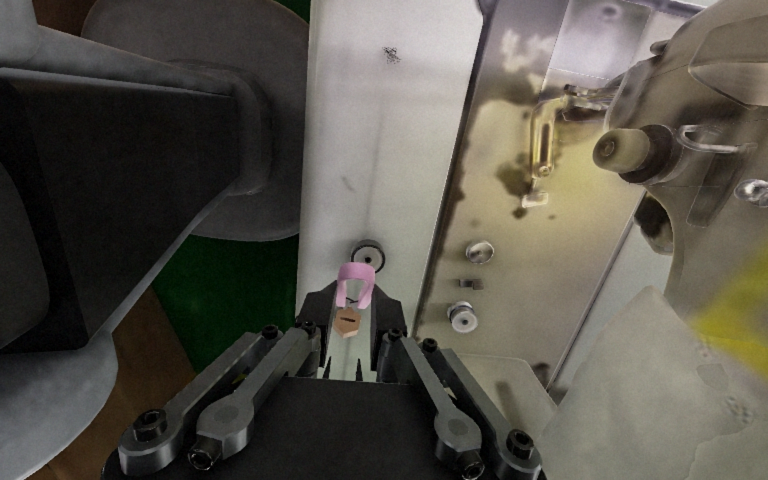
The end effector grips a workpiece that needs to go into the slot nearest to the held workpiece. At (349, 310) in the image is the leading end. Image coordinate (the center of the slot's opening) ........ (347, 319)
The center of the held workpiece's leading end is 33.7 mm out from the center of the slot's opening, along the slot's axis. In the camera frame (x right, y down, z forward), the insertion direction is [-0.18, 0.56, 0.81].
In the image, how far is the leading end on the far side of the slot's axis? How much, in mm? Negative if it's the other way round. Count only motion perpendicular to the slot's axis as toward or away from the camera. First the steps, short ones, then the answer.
Leading end at (349, 310), slot at (347, 319)
Gap along the axis ≈ 33.7 mm
Pushed straight in, it lands at (346, 324)
Its miss has a component of 4.5 px closer to the camera
Scale that way ≈ 1.05 px/mm
Offset = 4.5 / 1.05 = 4.3 mm
Answer: -4.3
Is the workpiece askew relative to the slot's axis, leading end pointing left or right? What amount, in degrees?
0 degrees
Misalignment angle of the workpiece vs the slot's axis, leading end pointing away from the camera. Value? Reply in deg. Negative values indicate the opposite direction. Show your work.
If it were straight, the workpiece would be seen about 22° from end-on
It's seen about 11° from end-on
Its back end leans 22 - 11 = 11° closer to the camera, so its leading end points farther from the camera
Answer: 11
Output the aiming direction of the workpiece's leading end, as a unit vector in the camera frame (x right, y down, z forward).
[-0.14, 0.40, 0.90]
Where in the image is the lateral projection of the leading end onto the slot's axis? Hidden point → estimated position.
(350, 305)
